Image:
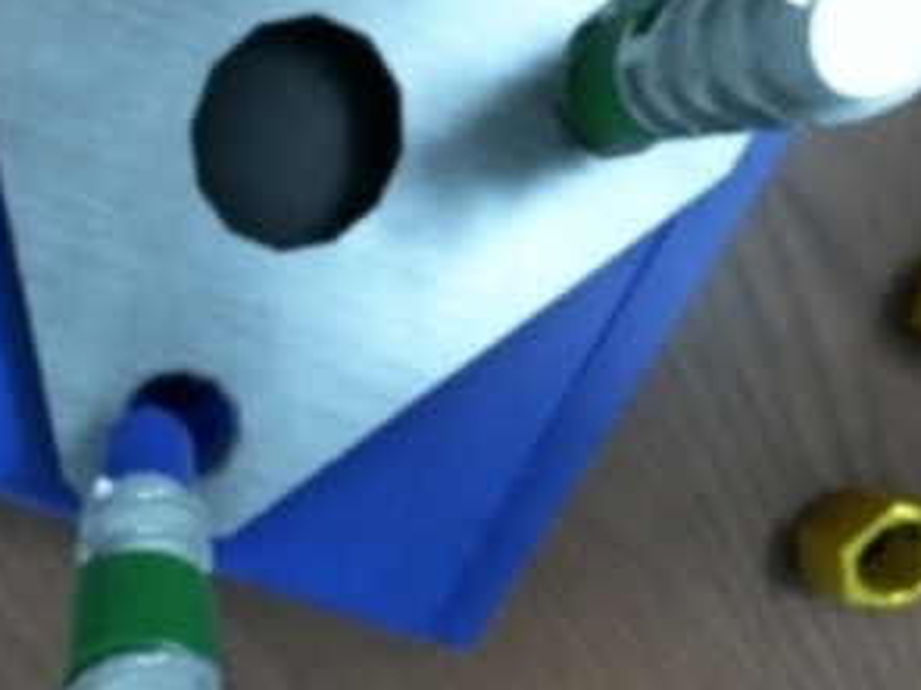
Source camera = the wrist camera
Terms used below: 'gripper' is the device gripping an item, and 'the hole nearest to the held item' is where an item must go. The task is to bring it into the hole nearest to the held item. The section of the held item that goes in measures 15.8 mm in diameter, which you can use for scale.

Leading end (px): [147, 437]
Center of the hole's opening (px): [178, 430]
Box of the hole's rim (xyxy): [119, 370, 238, 486]
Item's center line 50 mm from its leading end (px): [141, 660]
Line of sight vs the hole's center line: 16°
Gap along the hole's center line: 5.7 mm
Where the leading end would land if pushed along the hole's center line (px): [147, 429]
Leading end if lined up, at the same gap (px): [179, 438]
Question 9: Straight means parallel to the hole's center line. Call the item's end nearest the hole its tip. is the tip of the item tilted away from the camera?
no
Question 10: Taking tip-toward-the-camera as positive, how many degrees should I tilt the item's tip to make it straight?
-19 degrees
